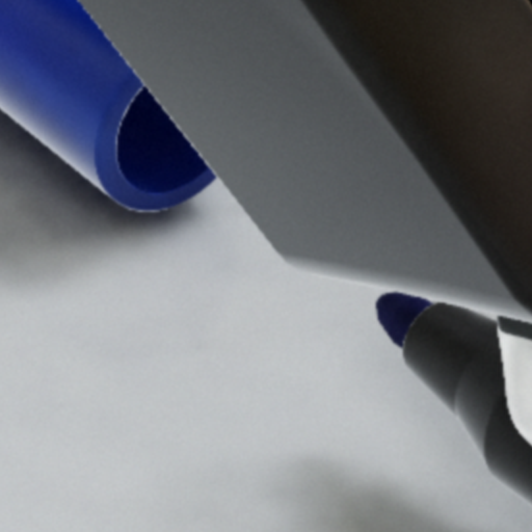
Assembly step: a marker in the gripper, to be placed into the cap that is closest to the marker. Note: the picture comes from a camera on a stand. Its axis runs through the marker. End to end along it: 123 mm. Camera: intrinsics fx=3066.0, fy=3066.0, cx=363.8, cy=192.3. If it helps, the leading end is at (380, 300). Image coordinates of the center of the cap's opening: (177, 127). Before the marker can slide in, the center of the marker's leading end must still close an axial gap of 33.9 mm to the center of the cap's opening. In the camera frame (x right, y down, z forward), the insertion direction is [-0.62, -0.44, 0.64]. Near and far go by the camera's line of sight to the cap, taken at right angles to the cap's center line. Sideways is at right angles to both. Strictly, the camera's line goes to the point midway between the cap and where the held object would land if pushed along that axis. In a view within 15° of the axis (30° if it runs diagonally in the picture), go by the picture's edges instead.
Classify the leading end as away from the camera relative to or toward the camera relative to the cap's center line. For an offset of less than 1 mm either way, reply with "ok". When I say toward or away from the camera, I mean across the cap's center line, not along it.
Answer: Toward
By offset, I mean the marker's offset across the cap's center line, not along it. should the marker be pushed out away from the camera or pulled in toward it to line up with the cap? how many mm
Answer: pushed out away from the camera, 3 mm
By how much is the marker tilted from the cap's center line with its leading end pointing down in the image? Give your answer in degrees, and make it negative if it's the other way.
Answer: 1
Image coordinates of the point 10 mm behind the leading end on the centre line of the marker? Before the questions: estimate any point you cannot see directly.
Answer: (457, 353)
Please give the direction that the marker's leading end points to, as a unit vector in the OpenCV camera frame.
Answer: [-0.62, -0.41, 0.66]
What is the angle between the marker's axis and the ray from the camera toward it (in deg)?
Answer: 50
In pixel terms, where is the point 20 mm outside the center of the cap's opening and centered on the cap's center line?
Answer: (310, 225)
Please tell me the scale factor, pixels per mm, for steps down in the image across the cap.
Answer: 10.9
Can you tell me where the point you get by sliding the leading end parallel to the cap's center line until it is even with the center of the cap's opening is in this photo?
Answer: (147, 126)
